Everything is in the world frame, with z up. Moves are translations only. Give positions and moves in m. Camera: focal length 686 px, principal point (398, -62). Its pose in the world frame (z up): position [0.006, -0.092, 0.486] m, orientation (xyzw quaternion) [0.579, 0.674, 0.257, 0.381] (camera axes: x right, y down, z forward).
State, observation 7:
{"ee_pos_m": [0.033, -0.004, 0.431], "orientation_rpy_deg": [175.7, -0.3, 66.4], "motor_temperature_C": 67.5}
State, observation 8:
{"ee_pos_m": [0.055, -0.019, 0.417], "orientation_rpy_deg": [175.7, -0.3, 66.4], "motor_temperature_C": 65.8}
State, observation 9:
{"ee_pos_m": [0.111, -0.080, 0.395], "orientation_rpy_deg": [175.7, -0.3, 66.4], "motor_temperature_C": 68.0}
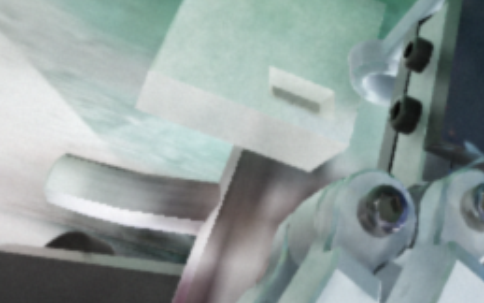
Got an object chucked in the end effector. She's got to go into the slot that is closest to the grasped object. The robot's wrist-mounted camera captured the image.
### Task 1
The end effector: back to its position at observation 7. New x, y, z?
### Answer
[0.033, -0.004, 0.431]
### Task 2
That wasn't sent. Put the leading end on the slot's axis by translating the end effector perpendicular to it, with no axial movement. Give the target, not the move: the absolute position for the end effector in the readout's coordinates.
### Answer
[0.105, -0.094, 0.397]
